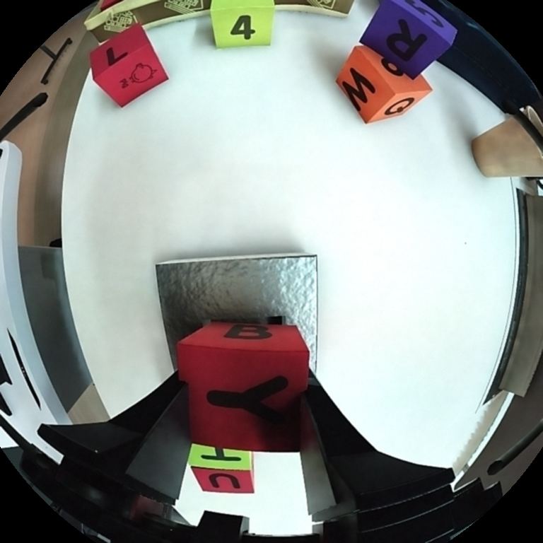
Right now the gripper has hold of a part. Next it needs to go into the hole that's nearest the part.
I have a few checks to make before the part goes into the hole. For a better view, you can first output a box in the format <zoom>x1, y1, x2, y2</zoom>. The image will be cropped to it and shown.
<zoom>150, 230, 360, 440</zoom>
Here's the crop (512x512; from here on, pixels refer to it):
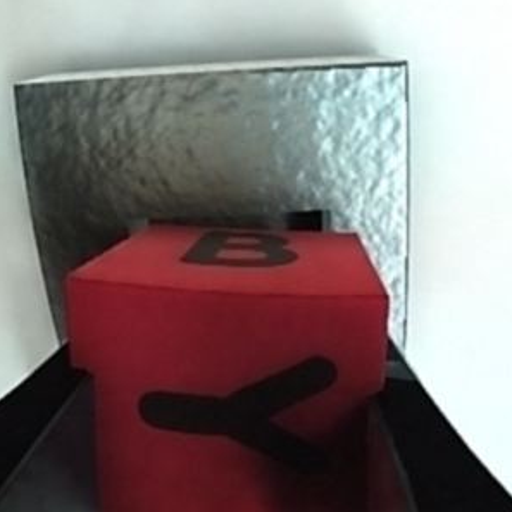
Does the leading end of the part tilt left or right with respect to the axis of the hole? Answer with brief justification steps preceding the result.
Leading end at (251, 326)
50 mm back along its center line: (223, 429)
If it were straight, that would be at (251, 471)
The difference has a component of 28.7 px left
At about 6.1 px/mm, that's 28.7 / 6.1 = 4.7 mm
Its rear end leans asin(4.7 / 50) = 5° that way, so its leading end points right
Final answer: right
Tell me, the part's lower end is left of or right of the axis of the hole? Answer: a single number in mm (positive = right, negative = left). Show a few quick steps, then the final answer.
Leading end at (251, 326), hole at (236, 304)
Gap along the axis ≈ 9.5 mm
Pushed straight in, it lands at (251, 307)
Its miss has a component of 15.5 px right
Scale that way ≈ 3.82 px/mm
Offset = 15.5 / 3.82 = 4.1 mm
Final answer: 4.1
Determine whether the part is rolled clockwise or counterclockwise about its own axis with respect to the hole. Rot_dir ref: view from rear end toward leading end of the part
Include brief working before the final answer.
Across its leading end, its midline runs from (152, 318) to (353, 328)
Matched to the hole, that would run from (153, 325) to (353, 321)
So it's rolled about 5° clockwise
Final answer: clockwise
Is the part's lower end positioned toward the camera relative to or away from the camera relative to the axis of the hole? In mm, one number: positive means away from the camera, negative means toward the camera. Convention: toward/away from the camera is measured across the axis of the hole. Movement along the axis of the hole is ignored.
0.6
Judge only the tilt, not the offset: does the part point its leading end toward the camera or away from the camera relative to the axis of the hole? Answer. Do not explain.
away
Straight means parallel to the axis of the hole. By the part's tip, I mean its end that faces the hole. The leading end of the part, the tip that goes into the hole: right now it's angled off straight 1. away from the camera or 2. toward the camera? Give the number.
1
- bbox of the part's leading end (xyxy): [151, 223, 358, 414]
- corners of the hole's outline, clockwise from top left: (127, 219), (331, 209), (335, 373), (155, 382)
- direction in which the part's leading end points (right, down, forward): [0.01, 0.05, 1.00]
